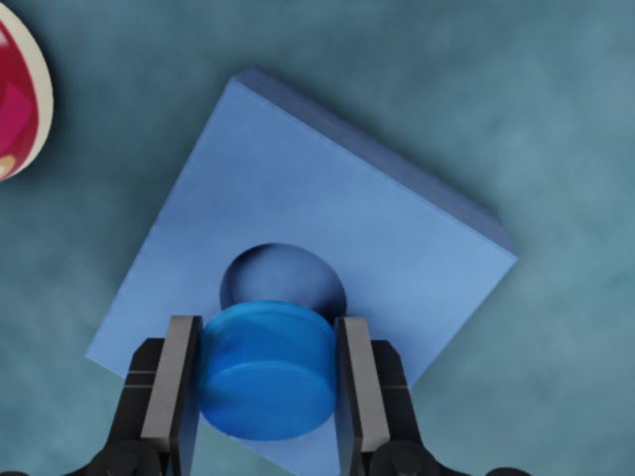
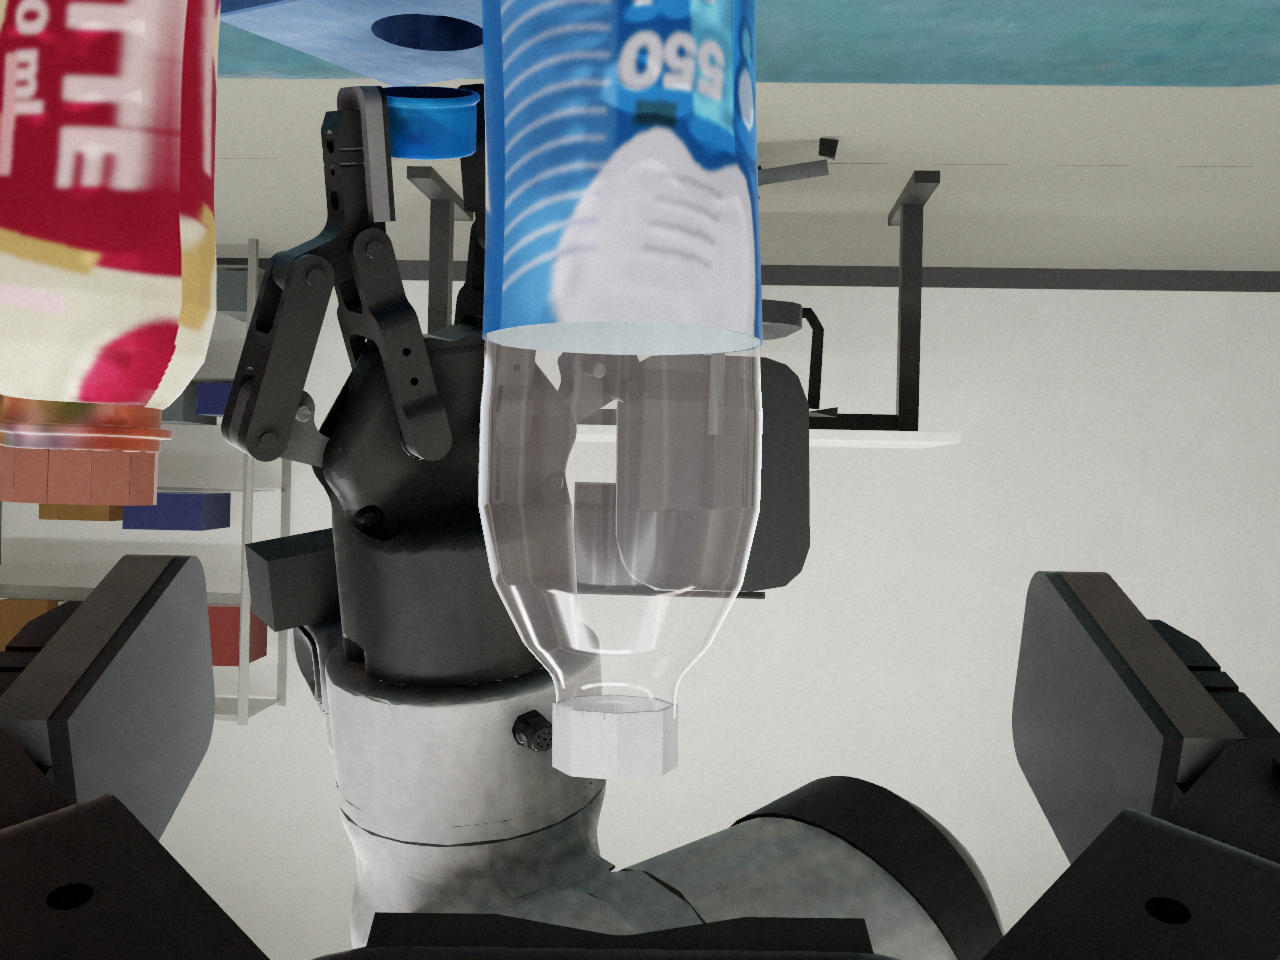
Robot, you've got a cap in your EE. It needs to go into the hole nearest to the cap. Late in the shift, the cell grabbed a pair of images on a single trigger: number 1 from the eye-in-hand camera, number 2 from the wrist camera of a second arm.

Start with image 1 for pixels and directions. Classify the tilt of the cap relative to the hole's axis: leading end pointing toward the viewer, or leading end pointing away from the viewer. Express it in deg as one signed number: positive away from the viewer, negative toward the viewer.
-15

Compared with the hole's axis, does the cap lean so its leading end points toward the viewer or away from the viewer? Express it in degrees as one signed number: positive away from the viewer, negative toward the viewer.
-15

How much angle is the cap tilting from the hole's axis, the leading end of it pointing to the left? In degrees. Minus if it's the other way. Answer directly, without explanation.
14

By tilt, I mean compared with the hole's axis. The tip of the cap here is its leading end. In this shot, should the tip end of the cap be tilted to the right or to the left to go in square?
It should be tilted to the right.

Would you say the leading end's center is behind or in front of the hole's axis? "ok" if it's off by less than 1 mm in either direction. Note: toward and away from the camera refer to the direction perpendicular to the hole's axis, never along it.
Behind

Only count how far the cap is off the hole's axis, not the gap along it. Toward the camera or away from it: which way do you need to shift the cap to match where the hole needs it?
Toward
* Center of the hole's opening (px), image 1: (282, 302)
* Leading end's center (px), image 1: (269, 344)
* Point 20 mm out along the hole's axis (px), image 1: (267, 342)
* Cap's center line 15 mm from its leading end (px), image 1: (267, 396)
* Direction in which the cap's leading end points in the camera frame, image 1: [-0.04, -0.64, 0.77]
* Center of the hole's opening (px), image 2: (430, 33)
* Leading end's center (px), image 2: (424, 91)
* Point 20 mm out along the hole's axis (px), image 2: (428, 102)
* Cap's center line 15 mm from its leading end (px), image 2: (424, 143)
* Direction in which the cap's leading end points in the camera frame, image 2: [0.04, -0.94, -0.35]
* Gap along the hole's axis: 0.016 m
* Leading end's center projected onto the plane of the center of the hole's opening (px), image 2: (425, 35)
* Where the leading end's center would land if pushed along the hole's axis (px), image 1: (281, 312)
